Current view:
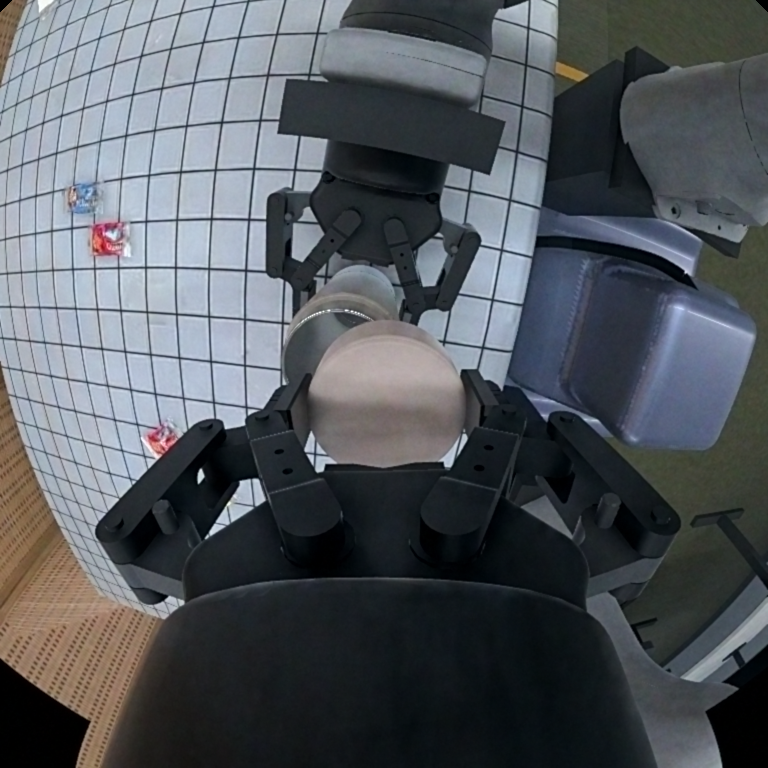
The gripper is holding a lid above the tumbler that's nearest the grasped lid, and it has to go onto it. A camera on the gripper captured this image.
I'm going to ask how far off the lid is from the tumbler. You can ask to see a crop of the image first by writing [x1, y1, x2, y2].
[210, 230, 560, 580]
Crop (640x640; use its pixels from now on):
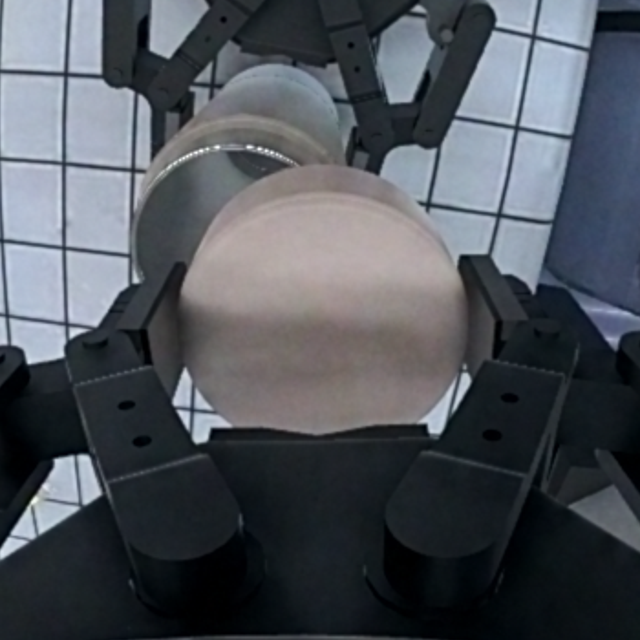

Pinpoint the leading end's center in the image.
(322, 290)

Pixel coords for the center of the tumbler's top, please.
(236, 251)

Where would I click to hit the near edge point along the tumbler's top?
(248, 142)

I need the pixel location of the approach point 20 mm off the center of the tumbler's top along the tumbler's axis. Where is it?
(226, 282)

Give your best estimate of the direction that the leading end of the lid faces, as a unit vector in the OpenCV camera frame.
[0.00, -0.40, 0.92]

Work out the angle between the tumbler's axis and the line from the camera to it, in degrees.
22

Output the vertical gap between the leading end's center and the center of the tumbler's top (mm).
10

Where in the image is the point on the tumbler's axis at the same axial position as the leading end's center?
(231, 265)

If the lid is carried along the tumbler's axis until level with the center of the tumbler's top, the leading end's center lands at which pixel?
(322, 275)

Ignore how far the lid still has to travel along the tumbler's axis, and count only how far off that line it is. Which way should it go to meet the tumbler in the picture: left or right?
Left

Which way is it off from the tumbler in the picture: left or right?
Right

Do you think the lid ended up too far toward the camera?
No

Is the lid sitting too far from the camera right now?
Yes
